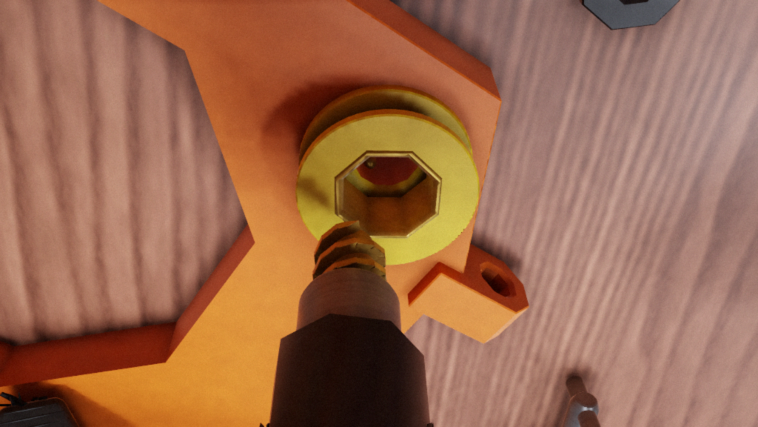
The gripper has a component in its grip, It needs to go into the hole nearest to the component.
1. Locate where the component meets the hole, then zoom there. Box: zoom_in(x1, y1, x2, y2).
zoom_in(70, 37, 460, 427)
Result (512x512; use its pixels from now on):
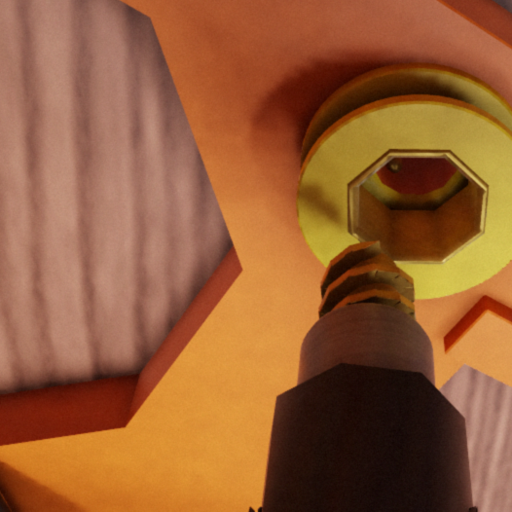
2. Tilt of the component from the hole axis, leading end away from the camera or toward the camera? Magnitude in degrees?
0°
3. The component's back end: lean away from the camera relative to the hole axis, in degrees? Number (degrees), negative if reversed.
0
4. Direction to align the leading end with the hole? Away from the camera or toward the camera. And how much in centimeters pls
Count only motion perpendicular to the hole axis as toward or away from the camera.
Toward, 0.26 cm
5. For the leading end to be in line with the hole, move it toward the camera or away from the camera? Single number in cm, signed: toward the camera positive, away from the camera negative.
0.26
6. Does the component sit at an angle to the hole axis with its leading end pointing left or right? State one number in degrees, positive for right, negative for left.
0
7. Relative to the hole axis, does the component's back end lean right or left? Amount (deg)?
0°
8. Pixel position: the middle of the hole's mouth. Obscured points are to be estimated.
(416,210)
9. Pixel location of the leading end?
(368,272)
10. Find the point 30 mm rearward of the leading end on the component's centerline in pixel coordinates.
(365,447)
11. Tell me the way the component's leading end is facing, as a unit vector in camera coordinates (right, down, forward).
[-0.02, -0.60, 0.80]
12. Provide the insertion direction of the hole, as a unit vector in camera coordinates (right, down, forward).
[-0.03, -0.59, 0.80]
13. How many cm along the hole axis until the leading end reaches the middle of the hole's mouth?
1.03 cm
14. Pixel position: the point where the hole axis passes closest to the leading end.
(419,255)
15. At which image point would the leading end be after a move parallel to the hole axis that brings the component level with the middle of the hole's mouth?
(368,227)
